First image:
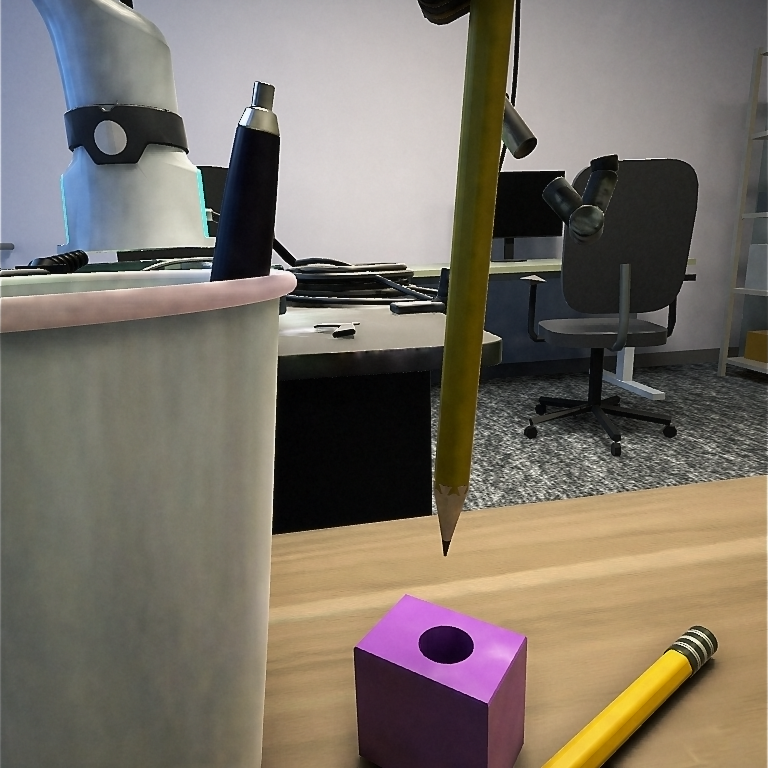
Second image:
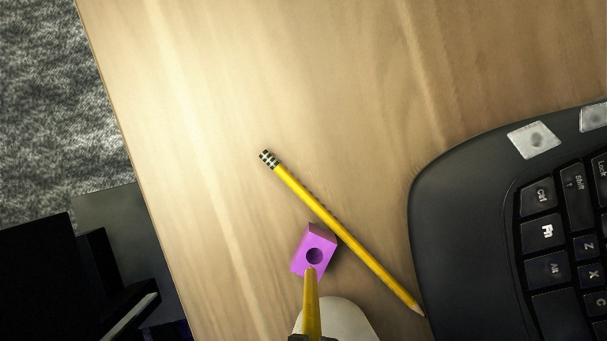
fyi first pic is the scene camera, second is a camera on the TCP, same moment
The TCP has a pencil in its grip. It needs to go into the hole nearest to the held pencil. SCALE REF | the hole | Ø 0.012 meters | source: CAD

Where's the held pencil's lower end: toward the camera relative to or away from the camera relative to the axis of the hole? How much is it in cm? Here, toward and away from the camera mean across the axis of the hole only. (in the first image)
away, 0.3 cm

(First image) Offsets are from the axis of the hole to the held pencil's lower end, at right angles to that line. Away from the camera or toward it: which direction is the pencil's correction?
Toward the camera.

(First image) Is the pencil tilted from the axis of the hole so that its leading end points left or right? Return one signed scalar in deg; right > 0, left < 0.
-5

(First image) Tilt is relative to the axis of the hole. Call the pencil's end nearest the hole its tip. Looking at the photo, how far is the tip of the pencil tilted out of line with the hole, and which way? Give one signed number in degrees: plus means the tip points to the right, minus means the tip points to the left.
-5°
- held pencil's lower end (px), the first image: (445, 555)
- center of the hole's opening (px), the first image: (445, 643)
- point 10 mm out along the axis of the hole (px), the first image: (445, 603)
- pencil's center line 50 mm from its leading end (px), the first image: (464, 321)
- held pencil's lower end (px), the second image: (310, 266)
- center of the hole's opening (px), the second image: (314, 256)
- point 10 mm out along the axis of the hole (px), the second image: (314, 260)
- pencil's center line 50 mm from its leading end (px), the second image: (311, 292)
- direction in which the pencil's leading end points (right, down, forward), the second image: [0.02, 0.00, 1.00]
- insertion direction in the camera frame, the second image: [0.01, -0.08, 1.00]
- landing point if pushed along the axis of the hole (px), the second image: (310, 256)
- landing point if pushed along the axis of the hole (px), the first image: (445, 635)
